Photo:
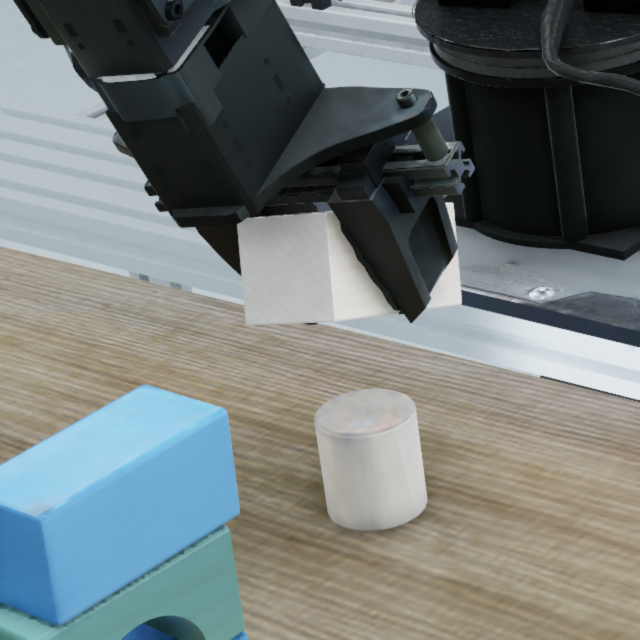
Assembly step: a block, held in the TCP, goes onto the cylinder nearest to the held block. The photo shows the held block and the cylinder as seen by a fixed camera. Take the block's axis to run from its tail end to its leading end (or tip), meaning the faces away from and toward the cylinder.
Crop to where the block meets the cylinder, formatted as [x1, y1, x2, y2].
[170, 160, 520, 510]
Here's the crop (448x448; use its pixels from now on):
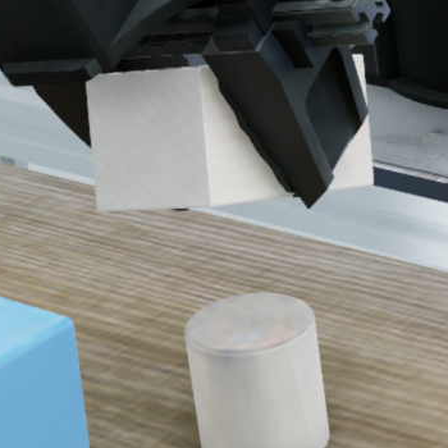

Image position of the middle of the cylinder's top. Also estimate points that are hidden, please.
(249, 322)

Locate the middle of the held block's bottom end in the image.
(238, 198)

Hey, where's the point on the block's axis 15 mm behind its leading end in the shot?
(233, 128)

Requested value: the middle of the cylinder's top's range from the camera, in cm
72.3 cm

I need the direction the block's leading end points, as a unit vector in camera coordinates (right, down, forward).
[0.07, 1.00, 0.05]

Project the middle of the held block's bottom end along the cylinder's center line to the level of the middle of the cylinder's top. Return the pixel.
(255, 324)

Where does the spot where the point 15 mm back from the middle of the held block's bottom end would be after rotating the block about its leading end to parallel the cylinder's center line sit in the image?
(230, 135)

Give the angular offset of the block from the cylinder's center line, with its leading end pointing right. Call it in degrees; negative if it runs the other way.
-4

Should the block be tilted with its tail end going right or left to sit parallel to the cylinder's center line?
Left

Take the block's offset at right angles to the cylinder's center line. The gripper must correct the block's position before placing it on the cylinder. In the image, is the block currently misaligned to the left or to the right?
To the right

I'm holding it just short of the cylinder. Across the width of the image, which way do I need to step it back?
To the left.

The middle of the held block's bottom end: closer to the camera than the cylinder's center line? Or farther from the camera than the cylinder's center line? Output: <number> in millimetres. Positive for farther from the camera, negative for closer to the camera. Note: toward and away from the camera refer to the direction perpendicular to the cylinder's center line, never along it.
-1.4

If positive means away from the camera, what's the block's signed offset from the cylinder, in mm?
-1.4 mm

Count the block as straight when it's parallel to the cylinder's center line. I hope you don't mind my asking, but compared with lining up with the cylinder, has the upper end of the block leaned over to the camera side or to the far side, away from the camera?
Far side

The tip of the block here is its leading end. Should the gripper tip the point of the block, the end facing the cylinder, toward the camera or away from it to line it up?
Away from it
